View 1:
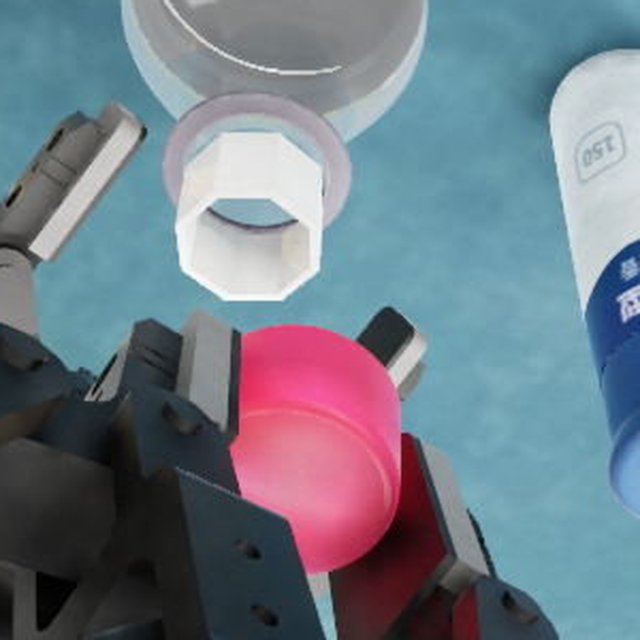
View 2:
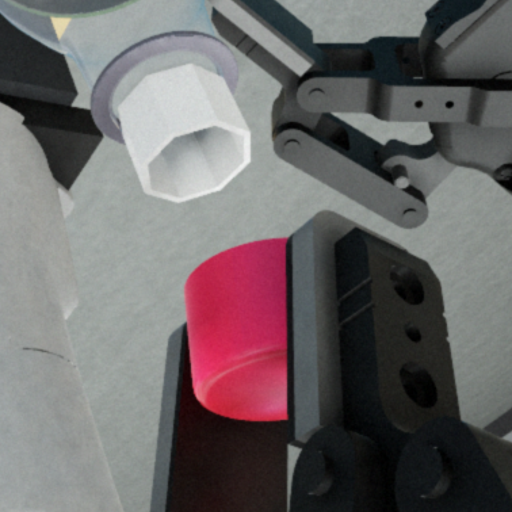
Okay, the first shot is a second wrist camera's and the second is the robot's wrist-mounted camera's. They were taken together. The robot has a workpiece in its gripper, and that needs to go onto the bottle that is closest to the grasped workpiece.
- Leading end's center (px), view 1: [297, 415]
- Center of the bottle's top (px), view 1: [248, 247]
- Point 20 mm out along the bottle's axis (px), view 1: [238, 331]
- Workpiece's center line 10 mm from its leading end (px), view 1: [291, 455]
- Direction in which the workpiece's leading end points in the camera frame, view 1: [0.02, -0.52, 0.85]
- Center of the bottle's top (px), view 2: [197, 163]
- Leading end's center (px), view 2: [271, 284]
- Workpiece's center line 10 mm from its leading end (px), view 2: [279, 337]
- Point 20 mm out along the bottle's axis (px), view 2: [231, 242]
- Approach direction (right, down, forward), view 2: [-0.33, -0.77, 0.54]
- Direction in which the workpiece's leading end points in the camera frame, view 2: [-0.10, -0.83, 0.55]
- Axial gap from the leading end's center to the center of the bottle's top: 36.1 mm
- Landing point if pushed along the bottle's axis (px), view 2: [201, 131]
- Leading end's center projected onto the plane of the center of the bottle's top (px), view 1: [307, 254]

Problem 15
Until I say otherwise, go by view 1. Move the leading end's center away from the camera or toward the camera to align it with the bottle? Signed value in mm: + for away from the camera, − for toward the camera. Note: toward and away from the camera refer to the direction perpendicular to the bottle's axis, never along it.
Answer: -0.2

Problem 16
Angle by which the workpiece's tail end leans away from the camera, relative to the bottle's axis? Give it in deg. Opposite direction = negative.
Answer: -13

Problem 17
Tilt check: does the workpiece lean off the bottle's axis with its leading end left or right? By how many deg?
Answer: 3° right

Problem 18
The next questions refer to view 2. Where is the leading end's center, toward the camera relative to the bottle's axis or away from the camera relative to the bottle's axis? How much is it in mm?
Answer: 9.0 mm toward

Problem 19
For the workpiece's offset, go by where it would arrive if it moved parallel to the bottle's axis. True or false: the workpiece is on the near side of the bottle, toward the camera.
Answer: True
